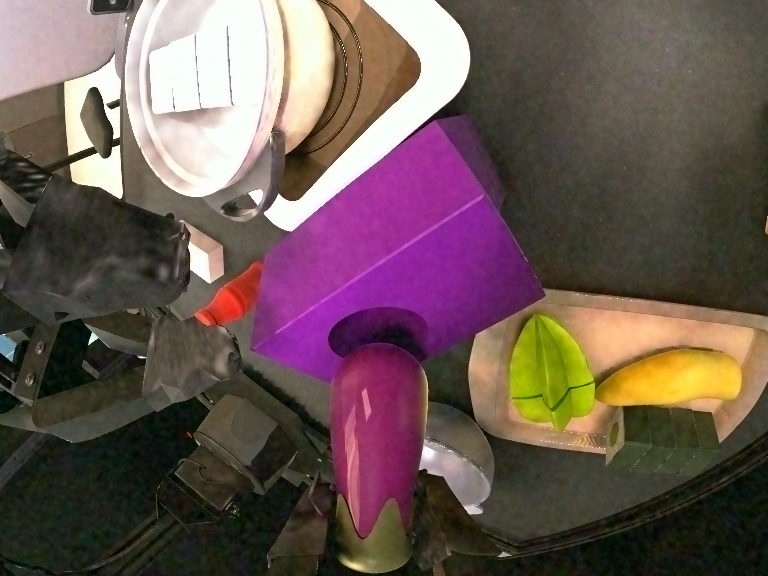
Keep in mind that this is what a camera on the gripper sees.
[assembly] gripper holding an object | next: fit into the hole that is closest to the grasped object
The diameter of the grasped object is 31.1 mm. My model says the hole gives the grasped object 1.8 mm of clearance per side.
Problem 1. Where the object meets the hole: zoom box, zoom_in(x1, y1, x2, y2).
zoom_in(170, 156, 590, 576)
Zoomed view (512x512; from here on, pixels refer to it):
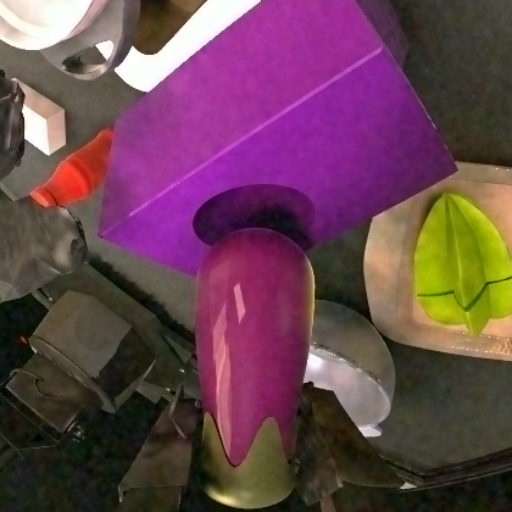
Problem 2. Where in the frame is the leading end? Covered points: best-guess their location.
(257, 230)
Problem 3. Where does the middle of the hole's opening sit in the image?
(254, 222)
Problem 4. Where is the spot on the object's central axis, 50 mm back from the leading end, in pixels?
(250, 416)
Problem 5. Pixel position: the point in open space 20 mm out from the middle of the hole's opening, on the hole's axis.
(263, 287)
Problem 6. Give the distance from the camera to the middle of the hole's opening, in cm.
11.5 cm
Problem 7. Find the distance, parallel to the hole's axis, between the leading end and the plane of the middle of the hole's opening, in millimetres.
2.7 mm
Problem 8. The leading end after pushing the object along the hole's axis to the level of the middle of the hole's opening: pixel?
(256, 222)
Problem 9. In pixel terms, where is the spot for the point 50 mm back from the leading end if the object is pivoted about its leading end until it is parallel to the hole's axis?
(283, 414)
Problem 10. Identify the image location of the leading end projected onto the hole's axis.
(255, 230)
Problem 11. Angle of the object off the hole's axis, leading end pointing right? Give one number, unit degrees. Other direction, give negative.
9
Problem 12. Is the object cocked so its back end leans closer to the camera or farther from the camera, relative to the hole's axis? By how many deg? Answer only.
farther, 12°
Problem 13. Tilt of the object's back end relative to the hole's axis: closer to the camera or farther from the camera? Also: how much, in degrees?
farther, 12°
